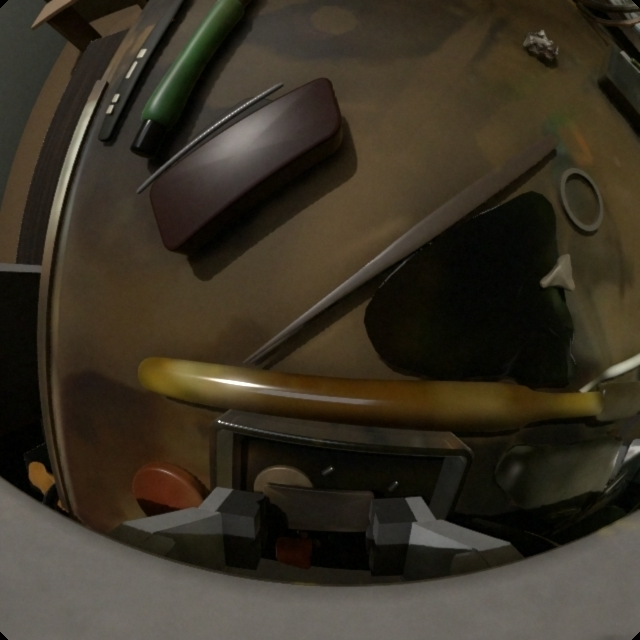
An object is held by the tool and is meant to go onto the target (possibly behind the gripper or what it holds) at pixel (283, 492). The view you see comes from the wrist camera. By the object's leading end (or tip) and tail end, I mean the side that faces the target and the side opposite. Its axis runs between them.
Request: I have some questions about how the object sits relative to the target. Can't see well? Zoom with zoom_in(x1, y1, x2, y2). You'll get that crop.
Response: zoom_in(190, 370, 400, 580)
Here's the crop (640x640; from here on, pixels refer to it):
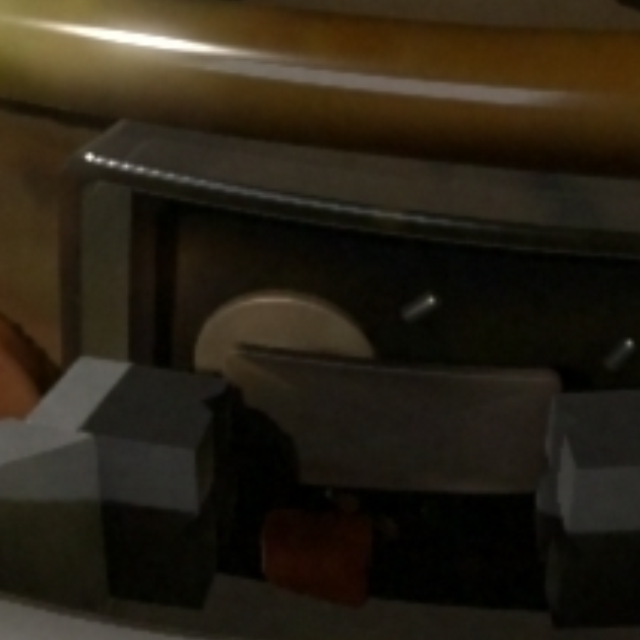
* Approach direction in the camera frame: [0.06, -0.08, 1.00]
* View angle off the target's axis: 38 degrees
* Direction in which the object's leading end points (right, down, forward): [0.03, -0.07, 1.00]
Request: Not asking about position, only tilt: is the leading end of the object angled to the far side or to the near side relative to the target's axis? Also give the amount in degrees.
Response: 1 degree to the far side
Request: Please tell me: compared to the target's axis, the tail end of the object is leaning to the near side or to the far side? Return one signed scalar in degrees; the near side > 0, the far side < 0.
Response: 1
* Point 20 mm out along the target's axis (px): (251, 499)
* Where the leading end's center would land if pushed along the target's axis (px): (396, 362)
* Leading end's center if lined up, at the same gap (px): (270, 429)
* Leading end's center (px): (391, 418)
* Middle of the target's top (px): (286, 374)
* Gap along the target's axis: 9.6 mm
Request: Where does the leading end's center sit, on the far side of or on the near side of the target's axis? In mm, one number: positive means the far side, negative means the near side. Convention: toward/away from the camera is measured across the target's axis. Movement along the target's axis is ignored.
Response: -4.4
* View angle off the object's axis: 39 degrees
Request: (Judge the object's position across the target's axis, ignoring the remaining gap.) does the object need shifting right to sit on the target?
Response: no
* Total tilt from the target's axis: 2 degrees
